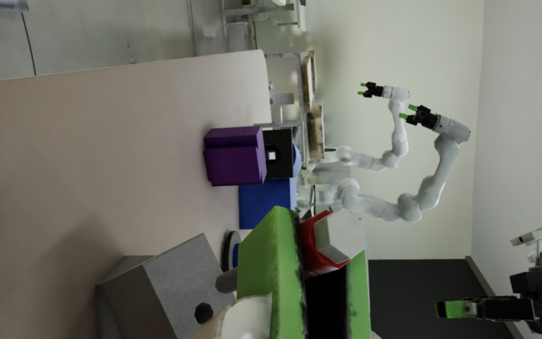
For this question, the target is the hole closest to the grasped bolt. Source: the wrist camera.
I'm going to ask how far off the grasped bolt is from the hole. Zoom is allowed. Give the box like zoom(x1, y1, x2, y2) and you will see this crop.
zoom(140, 219, 260, 339)
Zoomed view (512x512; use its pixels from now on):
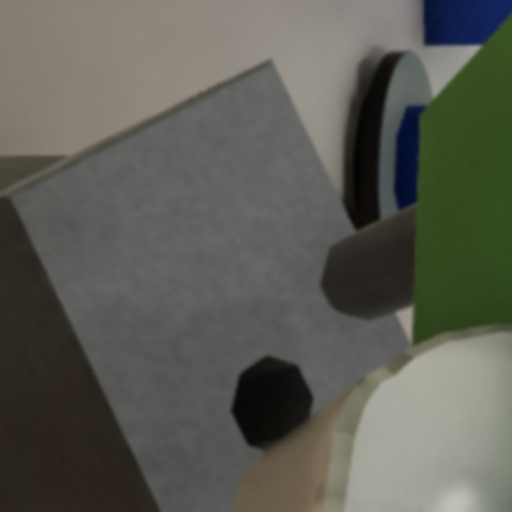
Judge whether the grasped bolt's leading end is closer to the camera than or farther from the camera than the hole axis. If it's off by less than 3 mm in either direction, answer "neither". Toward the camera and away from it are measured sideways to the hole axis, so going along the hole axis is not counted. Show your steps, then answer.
Leading end at (343, 283), hole at (273, 404)
Gap along the axis ≈ 18.1 mm
Pushed straight in, it lands at (249, 312)
Its miss has a component of 5.4 px closer to the camera
Scale that way ≈ 8.32 px/mm
Offset = 5.4 / 8.32 = 0.6 mm
Final answer: neither
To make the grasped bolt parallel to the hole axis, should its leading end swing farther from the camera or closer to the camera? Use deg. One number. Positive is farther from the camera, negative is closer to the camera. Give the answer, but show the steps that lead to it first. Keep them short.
Leading end at (343, 283)
10 mm back along its center line: (384, 266)
If it were straight, that would be at (401, 266)
The difference has a component of 16.1 px closer to the camera
At about 8.64 px/mm, that's 16.1 / 8.64 = 1.9 mm
Its rear end leans asin(1.9 / 10) = 11° that way, so its leading end points farther from the camera
Final answer: -11
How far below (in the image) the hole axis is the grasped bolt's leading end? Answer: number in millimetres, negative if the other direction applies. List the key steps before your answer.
Leading end at (343, 283), hole at (273, 404)
Gap along the axis ≈ 18.1 mm
Pushed straight in, it lands at (249, 312)
Its miss has a component of 95.5 px up in the image
Scale that way ≈ 9.81 px/mm
Offset = 95.5 / 9.81 = 9.7 mm
Final answer: -9.7
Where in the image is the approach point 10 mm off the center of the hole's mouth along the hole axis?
(325, 392)
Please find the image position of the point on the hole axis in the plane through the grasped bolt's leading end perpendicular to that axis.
(370, 382)
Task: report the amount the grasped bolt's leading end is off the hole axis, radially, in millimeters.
9.8
